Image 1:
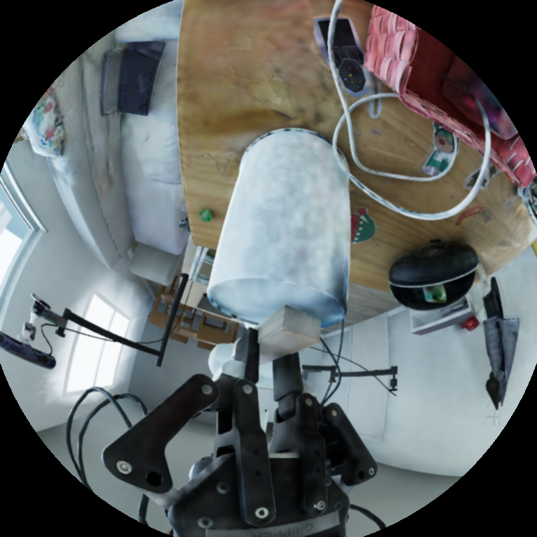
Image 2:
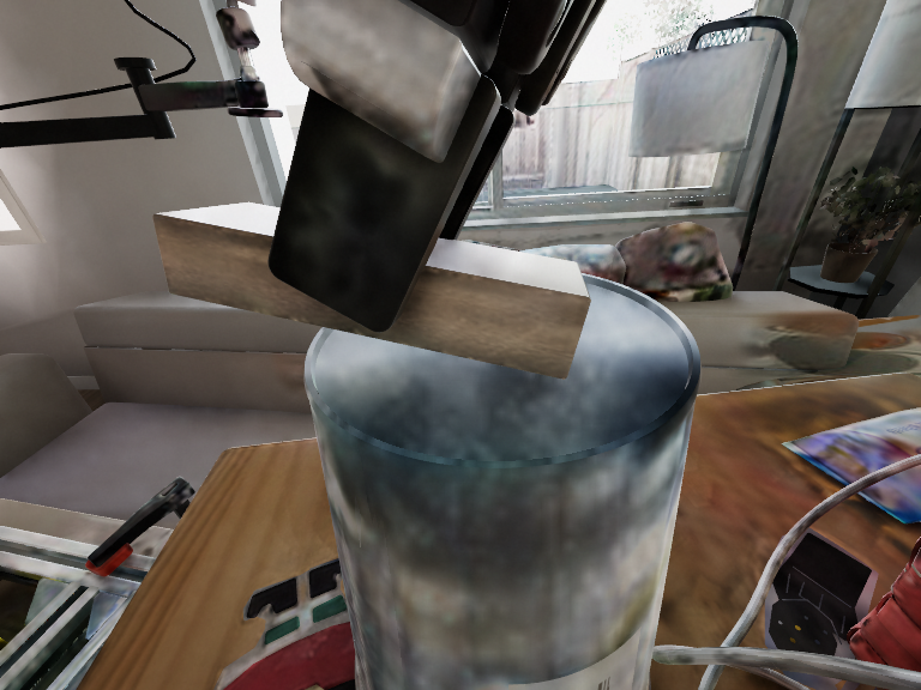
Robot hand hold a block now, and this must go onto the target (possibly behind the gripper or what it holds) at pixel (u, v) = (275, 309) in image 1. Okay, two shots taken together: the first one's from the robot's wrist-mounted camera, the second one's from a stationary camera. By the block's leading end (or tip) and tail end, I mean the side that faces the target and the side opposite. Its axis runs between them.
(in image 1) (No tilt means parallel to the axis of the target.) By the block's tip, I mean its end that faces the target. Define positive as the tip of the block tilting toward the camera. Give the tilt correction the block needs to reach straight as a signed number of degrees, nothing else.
12
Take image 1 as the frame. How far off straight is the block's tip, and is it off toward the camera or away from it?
12°, away from the camera
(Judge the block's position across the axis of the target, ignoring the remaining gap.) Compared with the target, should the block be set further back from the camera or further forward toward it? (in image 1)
Further forward
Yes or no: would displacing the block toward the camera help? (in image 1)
Yes
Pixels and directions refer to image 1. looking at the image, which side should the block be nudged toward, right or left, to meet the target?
right
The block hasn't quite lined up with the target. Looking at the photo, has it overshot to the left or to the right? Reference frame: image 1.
It has overshot to the left.
